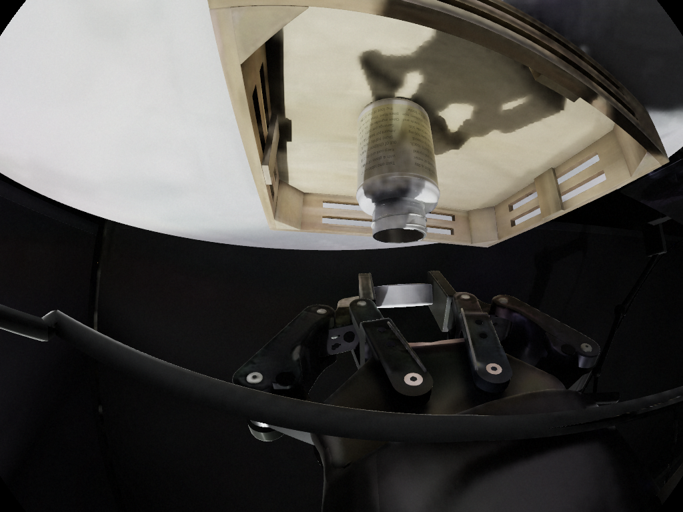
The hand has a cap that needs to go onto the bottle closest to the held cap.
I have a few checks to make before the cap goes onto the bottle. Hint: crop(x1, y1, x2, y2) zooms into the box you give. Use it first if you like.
crop(340, 190, 470, 320)
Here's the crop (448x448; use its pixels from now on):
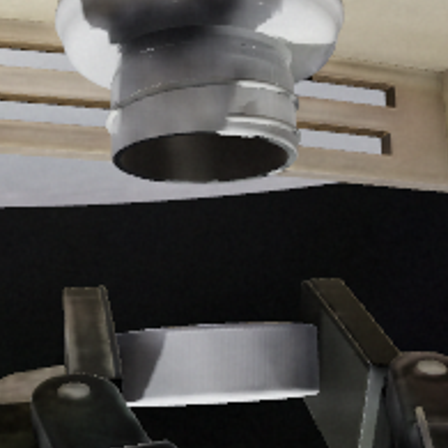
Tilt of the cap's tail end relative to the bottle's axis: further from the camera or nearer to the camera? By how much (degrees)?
Further, 1 degree
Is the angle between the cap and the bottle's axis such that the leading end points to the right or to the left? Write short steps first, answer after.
Leading end at (206, 336)
10 mm back along its center line: (209, 392)
If it were straight, that would be at (206, 392)
The difference has a component of 3.0 px to the right
At about 5.68 px/mm, that's 3.0 / 5.68 = 0.5 mm
Its tail end leans asin(0.5 / 10) = 3° that way, so its leading end points to the left
Answer: Left
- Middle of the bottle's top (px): (204, 160)
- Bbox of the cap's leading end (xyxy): [93, 322, 319, 347]
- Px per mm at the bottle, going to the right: 5.4
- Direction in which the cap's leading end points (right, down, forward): [-0.03, -0.98, 0.21]
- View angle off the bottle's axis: 73 degrees
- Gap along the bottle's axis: 32.8 mm
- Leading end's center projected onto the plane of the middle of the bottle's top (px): (203, 157)
